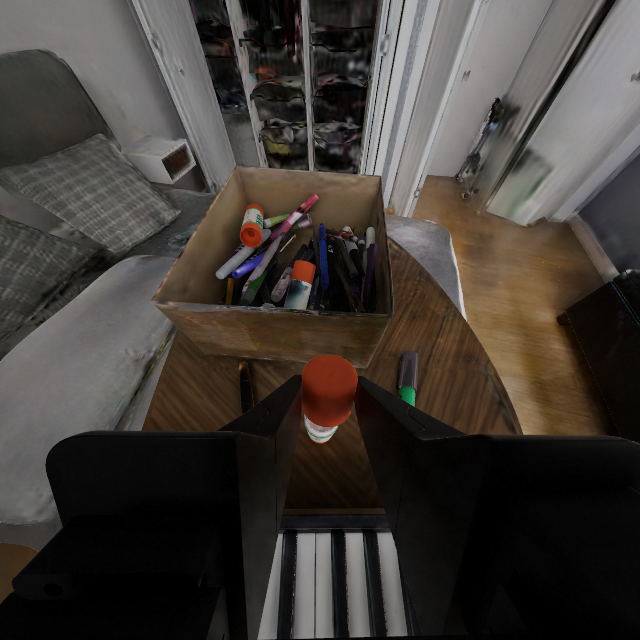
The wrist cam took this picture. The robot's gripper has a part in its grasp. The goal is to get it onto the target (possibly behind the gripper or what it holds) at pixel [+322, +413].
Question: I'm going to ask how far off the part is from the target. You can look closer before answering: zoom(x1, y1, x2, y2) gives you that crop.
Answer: zoom(270, 360, 370, 460)
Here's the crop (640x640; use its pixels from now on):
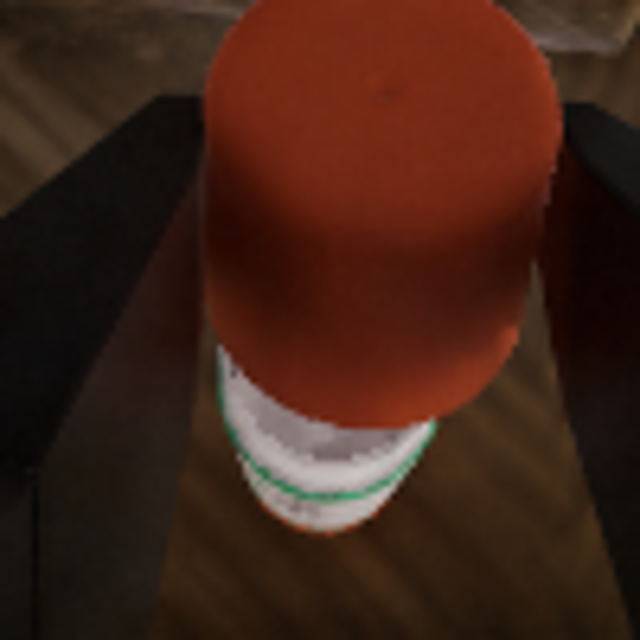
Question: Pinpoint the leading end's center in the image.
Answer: (364, 272)
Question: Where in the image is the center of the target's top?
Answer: (333, 341)
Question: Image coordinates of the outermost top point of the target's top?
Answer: (333, 224)
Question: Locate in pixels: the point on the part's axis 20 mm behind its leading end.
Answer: (380, 115)
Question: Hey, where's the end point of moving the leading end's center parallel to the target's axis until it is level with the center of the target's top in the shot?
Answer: (352, 341)
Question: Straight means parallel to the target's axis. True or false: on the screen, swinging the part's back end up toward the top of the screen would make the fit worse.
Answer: True
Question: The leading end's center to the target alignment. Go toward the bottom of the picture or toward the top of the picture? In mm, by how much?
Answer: down, 0.1 mm
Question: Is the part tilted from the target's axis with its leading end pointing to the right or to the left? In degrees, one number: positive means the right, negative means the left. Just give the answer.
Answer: -1.7
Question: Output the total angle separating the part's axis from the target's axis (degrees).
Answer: 20.9 degrees
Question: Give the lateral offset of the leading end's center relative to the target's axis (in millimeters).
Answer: 1.9 mm
